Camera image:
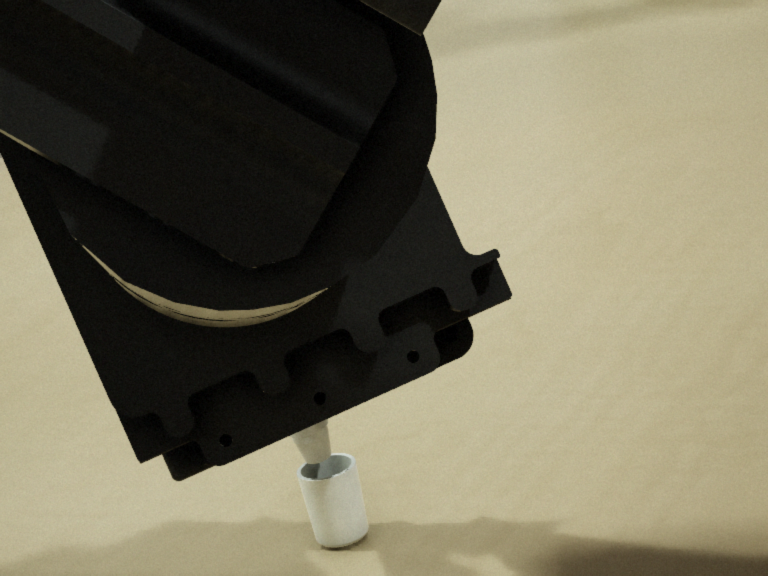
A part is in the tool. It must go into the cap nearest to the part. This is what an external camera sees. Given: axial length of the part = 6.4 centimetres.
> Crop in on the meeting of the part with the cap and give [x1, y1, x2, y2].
[270, 410, 370, 510]
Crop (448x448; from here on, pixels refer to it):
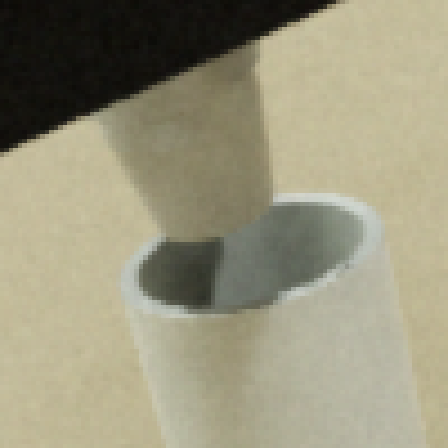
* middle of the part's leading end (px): (219, 217)
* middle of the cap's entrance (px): (251, 254)
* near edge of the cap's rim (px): (261, 299)
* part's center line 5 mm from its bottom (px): (192, 139)
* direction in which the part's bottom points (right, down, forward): [0.28, 0.89, 0.37]
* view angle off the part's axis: 64.3 degrees
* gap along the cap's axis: 3.0 mm
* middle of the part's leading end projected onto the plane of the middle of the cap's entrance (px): (231, 266)
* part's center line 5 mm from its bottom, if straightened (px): (200, 135)
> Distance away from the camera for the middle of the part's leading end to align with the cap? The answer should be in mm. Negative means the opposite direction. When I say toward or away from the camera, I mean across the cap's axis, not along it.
+1.0
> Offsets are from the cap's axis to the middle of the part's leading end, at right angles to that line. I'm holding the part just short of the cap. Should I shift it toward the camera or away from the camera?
I should shift it away from the camera.
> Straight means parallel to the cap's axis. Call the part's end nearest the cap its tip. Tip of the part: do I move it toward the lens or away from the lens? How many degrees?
Toward the lens, 3.0°
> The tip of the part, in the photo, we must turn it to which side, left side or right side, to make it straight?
left
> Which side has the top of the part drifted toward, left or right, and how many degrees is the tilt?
Left, 5.3°
